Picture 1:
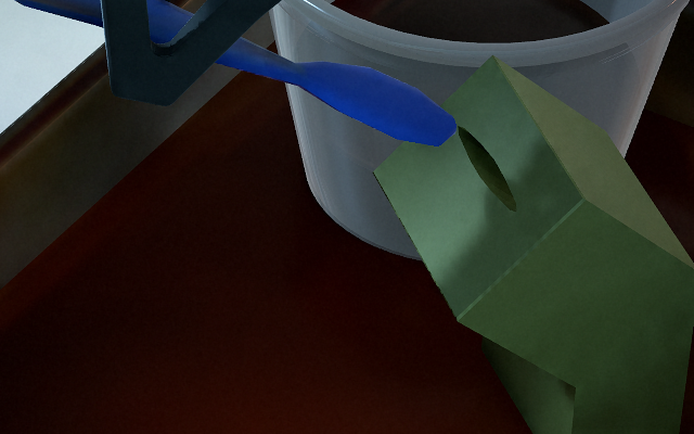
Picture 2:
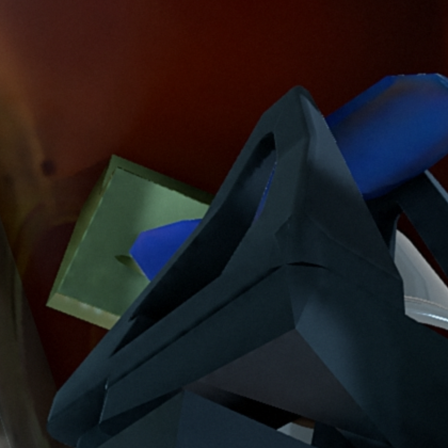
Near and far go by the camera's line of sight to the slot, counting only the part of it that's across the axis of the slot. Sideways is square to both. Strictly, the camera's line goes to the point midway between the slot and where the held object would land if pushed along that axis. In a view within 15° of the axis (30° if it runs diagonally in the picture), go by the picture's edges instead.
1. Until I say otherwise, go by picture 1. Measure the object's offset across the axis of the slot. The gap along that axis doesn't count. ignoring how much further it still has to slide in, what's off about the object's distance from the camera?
it's too close
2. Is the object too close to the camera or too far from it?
Too close
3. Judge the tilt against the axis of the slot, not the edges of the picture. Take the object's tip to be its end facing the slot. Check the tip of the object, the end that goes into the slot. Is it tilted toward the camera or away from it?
Toward the camera
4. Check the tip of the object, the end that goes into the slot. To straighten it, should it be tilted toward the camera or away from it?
Away from it
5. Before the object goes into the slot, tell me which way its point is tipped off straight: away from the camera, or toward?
Toward
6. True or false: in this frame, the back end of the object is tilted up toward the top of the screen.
False
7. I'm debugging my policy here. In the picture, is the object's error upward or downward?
Upward
